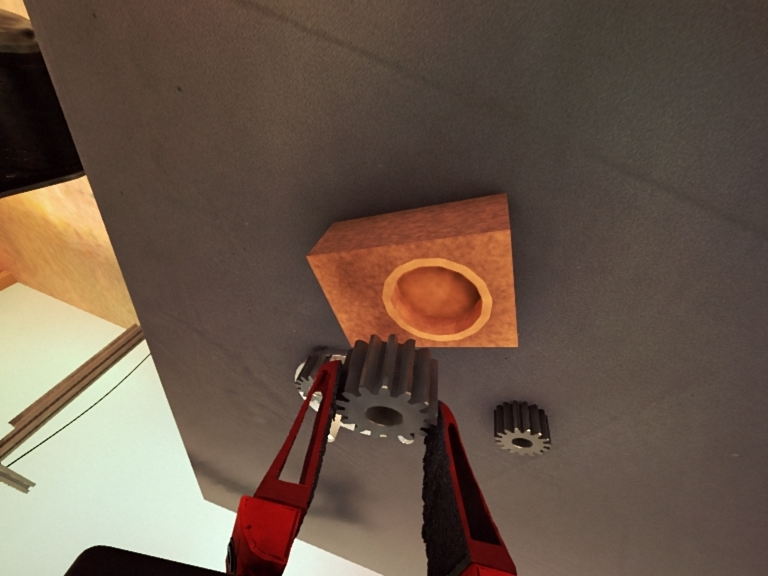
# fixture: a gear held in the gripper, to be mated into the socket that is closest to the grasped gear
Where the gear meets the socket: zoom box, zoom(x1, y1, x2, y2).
zoom(300, 210, 570, 480)
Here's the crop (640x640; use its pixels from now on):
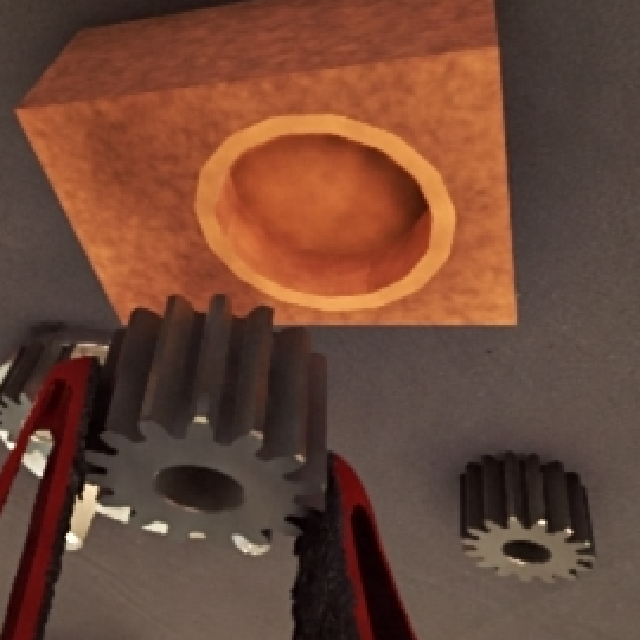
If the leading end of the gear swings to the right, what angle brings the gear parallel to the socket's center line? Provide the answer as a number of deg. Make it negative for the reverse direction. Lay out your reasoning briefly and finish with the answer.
Leading end at (217, 365)
20 mm back along its center line: (203, 460)
If it were straight, that would be at (190, 457)
The difference has a component of 13.3 px to the right
At about 5.79 px/mm, that's 13.3 / 5.79 = 2.3 mm
Its back end leans asin(2.3 / 20) = 7° that way, so its leading end points to the left
So: 7
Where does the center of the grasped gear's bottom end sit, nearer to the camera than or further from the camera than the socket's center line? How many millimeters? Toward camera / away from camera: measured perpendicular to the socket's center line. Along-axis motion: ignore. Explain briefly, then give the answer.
Leading end at (217, 365), socket at (319, 222)
Gap along the axis ≈ 37.2 mm
Pushed straight in, it lands at (256, 236)
Its miss has a component of 30.2 px further from the camera
Scale that way ≈ 3.23 px/mm
Offset = 30.2 / 3.23 = 9.3 mm
So: 9.3 mm further
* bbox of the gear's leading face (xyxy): [111, 291, 327, 426]
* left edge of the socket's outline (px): (214, 195)
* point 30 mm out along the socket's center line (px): (298, 325)
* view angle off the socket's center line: 42 degrees
